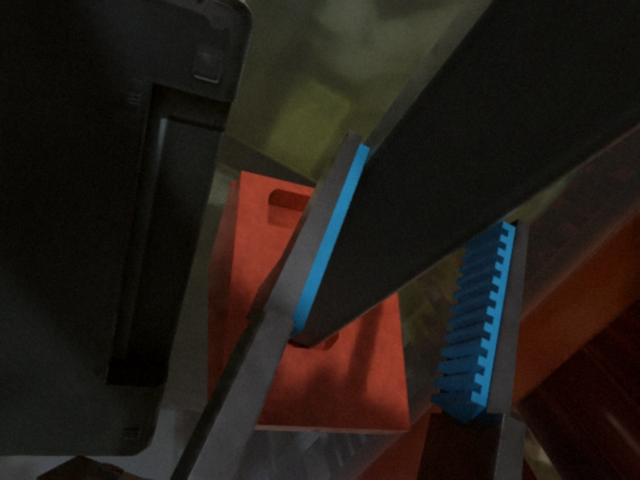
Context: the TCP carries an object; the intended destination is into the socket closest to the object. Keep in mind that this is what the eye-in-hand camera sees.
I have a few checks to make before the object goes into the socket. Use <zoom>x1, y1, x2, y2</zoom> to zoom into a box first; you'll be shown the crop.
<zoom>160, 140, 460, 440</zoom>
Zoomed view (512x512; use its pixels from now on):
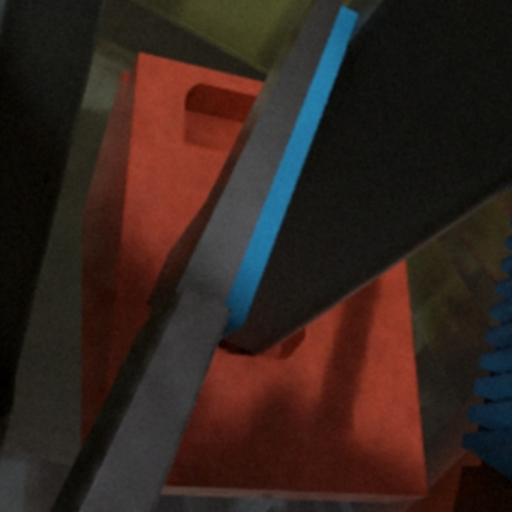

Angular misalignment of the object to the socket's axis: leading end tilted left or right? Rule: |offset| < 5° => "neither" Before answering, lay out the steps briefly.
Leading end at (226, 298)
50 mm back along its center line: (296, 231)
If it were straight, that would be at (302, 231)
The difference has a component of 6.1 px left
At about 4.07 px/mm, that's 6.1 / 4.07 = 1.5 mm
Its tail end leans asin(1.5 / 50) = 2° that way, so its leading end points right
Answer: neither

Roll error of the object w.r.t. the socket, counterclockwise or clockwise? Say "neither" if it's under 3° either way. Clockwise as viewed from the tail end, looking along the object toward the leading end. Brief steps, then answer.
Across its leading end, its midline runs from (161, 268) to (289, 327)
Matched to the socket, that would run from (156, 289) to (292, 306)
So it's rolled about 18° clockwise
Answer: clockwise

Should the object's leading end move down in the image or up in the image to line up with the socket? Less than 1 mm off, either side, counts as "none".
down

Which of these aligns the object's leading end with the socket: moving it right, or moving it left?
right

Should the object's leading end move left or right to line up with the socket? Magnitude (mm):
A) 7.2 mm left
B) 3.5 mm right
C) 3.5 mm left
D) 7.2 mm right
D
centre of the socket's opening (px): (241, 313)
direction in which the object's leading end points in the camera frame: [-0.37, 0.44, 0.82]
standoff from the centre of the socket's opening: 6.8 mm
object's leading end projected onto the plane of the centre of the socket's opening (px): (218, 305)
